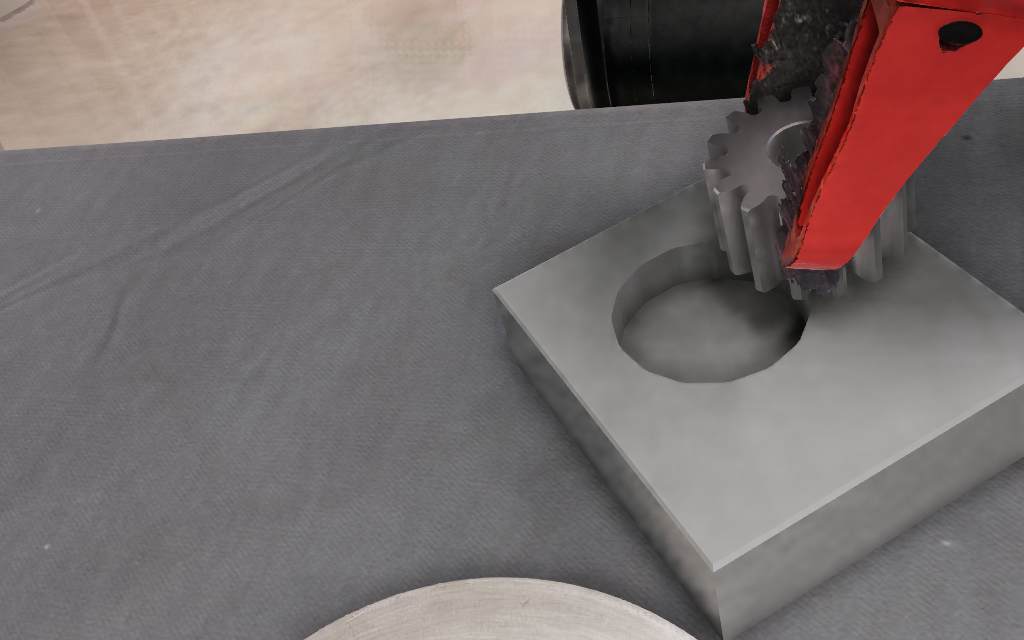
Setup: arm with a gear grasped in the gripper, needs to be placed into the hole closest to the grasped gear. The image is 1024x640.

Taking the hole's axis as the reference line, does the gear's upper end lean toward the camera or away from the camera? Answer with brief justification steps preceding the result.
Bottom at (814, 230)
20 mm back along its center line: (806, 164)
If it were straight, that would be at (814, 161)
The difference has a component of 2.2 px toward the camera
At about 2.98 px/mm, that's 2.2 / 2.98 = 0.7 mm
Its upper end leans asin(0.7 / 20) = 2° that way, so its bottom points away from the camera
Answer: Toward
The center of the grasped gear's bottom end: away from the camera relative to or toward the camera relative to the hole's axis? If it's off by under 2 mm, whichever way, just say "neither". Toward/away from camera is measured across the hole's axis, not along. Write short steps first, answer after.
Bottom at (814, 230), hole at (708, 308)
Gap along the axis ≈ 5.4 mm
Pushed straight in, it lands at (814, 247)
Its miss has a component of 53.4 px away from the camera
Scale that way ≈ 3.11 px/mm
Offset = 53.4 / 3.11 = 17.2 mm
Answer: Away
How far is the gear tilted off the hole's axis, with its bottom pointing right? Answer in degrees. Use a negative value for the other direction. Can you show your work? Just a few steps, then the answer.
Bottom at (814, 230)
20 mm back along its center line: (806, 164)
If it were straight, that would be at (814, 161)
The difference has a component of 7.8 px left
At about 4.9 px/mm, that's 7.8 / 4.9 = 1.6 mm
Its upper end leans asin(1.6 / 20) = 5° that way, so its bottom points right
Answer: 5
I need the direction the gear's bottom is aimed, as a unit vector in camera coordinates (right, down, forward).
[0.30, 0.64, 0.71]
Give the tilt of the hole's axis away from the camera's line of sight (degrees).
44
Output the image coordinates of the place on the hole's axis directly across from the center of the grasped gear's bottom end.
(706, 291)
